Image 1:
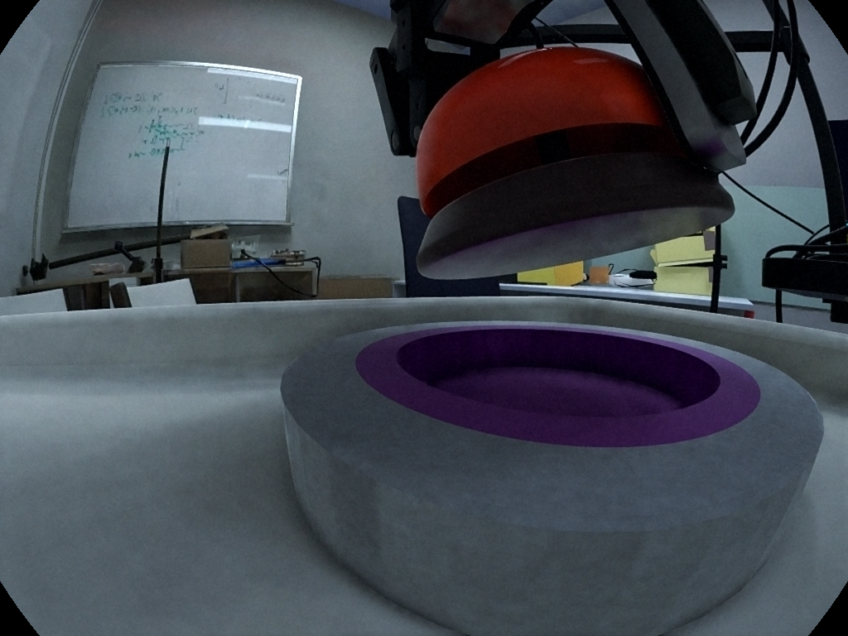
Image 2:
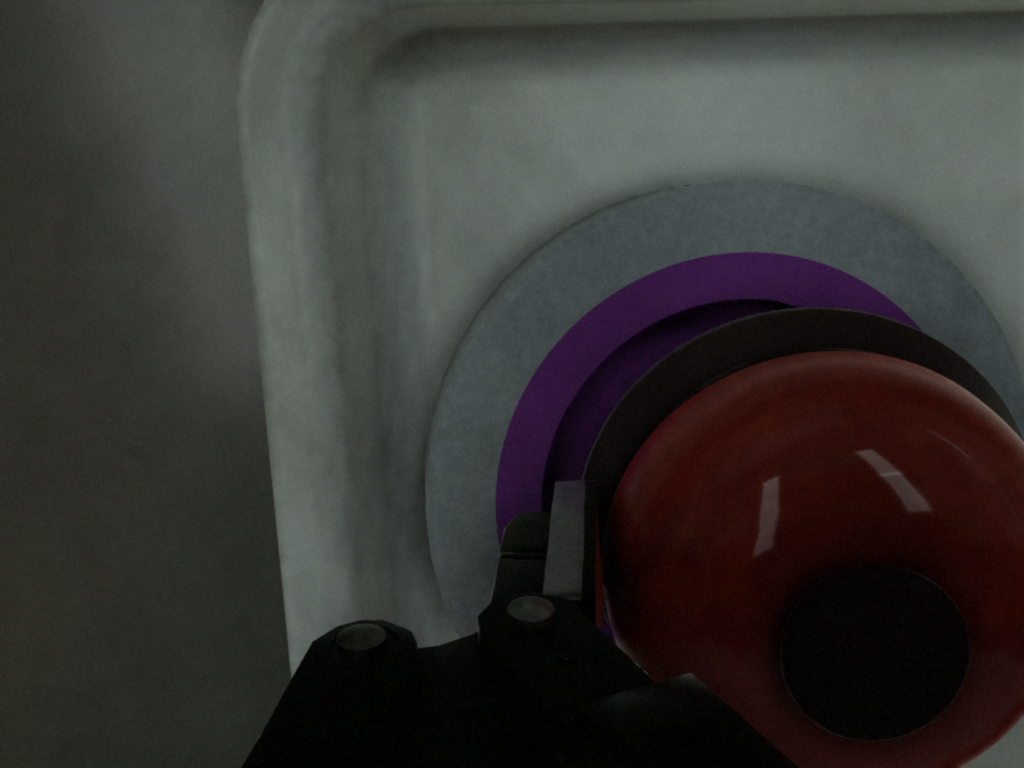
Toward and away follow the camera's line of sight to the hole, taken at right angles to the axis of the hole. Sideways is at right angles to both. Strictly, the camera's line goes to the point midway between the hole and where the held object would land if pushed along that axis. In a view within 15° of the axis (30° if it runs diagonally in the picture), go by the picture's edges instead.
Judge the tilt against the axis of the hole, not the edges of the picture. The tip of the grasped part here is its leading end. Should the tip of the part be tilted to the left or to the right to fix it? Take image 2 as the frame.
The tip should be tilted to the left.
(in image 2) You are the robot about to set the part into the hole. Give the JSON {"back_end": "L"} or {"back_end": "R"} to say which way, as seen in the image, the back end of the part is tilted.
{"back_end": "L"}
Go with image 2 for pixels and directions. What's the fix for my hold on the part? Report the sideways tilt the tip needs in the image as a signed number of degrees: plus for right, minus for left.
-9°
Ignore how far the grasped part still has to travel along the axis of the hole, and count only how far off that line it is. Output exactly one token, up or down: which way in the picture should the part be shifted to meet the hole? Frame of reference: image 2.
down
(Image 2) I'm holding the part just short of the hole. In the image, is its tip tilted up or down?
Up
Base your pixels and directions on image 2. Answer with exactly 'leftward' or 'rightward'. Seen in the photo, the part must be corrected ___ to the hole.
leftward
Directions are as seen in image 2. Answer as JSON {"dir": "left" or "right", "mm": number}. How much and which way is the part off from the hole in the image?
{"dir": "right", "mm": 2.3}
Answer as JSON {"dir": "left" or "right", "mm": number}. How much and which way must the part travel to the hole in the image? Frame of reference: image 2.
{"dir": "left", "mm": 2.3}
